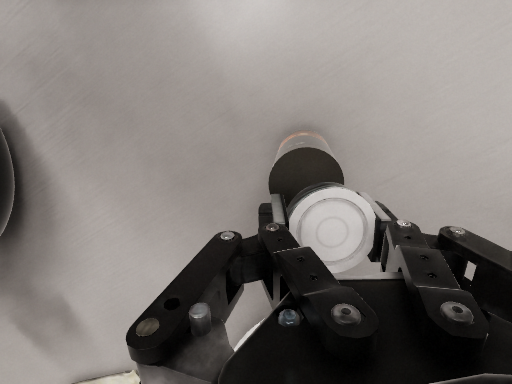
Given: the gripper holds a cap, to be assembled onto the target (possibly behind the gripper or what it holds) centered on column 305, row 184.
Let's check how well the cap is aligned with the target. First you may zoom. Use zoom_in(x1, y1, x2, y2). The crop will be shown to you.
zoom_in(210, 150, 400, 340)
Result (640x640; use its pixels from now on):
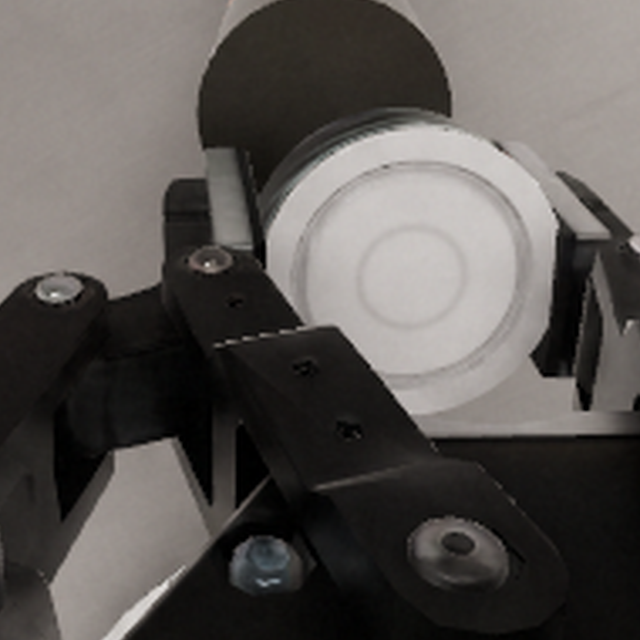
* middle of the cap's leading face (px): (388, 245)
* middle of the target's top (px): (322, 116)
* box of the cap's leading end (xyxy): [249, 108, 527, 373]
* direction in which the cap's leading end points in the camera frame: [-0.02, -0.24, 0.97]
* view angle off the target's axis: 16 deg
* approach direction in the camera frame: [0.13, -0.30, 0.94]
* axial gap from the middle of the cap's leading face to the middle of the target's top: 20.0 mm
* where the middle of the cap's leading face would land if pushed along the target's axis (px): (378, 195)
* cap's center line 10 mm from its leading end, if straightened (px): (394, 274)
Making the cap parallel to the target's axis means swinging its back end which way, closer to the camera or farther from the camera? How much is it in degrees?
farther, 2 deg
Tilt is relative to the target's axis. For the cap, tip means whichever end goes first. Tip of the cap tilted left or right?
Left
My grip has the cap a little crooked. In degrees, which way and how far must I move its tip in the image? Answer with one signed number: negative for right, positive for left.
-10°
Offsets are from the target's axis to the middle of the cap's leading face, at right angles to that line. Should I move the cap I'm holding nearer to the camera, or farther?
I should move it nearer.
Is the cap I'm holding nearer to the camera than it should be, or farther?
It's farther than it should be.
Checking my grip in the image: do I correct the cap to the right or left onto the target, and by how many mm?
Left, 7.0 mm
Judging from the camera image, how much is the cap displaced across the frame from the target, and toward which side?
7.0 mm toward the right
